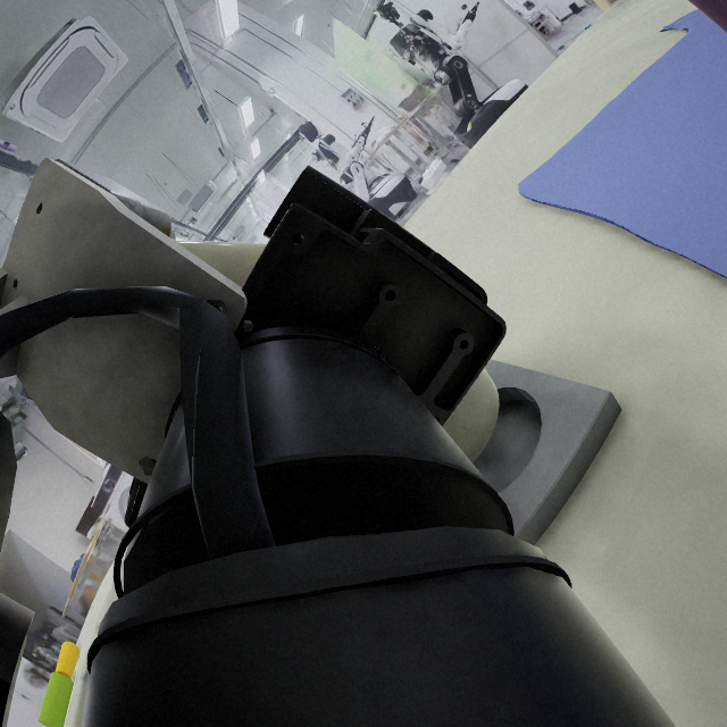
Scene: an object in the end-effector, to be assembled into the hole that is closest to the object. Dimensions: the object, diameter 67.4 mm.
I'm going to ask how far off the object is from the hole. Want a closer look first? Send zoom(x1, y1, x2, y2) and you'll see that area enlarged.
zoom(380, 310, 620, 550)
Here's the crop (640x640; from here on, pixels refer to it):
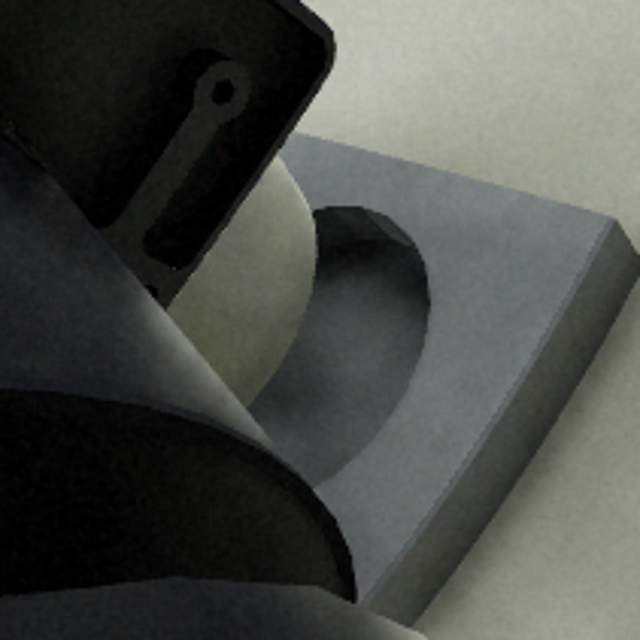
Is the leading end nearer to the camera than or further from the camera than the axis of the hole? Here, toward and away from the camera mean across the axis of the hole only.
further
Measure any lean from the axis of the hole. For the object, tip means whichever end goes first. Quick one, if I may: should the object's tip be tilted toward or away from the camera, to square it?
Away
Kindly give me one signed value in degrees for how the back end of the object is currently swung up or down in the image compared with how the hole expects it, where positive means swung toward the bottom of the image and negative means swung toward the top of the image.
+8.9°
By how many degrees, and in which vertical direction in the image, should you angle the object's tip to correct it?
8.9° down
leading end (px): [214, 309]
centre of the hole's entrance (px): [280, 350]
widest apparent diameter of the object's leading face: 298 px
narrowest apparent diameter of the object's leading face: 153 px
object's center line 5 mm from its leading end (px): [195, 299]
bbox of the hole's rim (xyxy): [150, 206, 430, 510]
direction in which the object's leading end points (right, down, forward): [0.86, 0.46, 0.23]
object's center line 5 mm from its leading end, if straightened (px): [198, 297]
